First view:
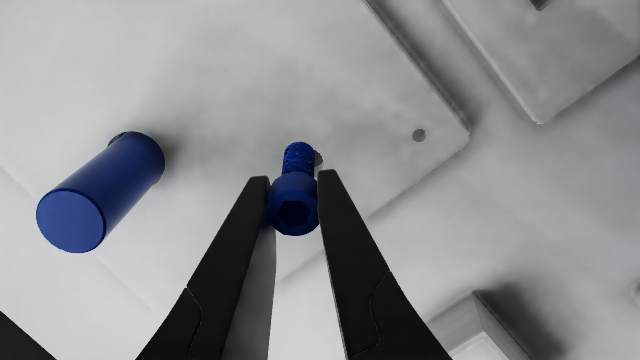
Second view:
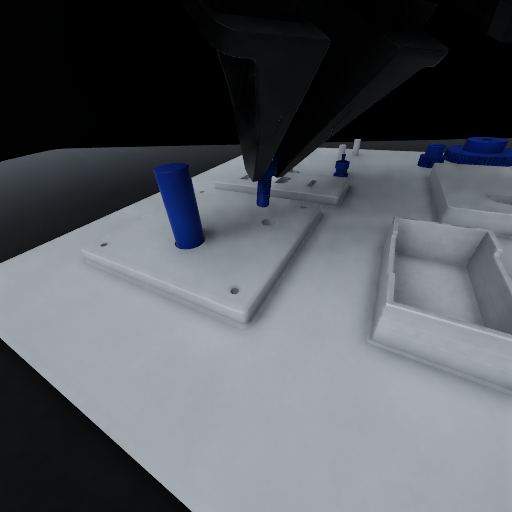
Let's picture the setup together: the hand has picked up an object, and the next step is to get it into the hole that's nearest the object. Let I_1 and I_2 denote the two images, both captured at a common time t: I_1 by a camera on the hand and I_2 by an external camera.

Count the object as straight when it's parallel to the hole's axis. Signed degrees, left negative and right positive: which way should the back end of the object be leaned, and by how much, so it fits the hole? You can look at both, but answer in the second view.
-6°

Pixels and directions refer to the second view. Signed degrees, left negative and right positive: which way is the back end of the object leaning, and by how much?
+6°

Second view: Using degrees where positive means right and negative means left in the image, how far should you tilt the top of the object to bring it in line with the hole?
-6°

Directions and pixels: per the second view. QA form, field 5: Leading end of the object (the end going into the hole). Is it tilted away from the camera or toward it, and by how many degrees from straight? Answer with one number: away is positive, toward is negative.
7°

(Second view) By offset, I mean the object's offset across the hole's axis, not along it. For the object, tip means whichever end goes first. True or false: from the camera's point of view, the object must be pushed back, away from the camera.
False

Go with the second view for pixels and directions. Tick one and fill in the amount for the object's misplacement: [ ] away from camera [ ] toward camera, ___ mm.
Away from camera, 5.2 mm

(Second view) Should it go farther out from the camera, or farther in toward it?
Farther in toward the camera, 5.2 mm.

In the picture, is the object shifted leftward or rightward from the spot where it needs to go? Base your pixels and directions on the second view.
It's shifted leftward.

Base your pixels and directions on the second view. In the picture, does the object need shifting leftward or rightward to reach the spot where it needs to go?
It needs shifting rightward.
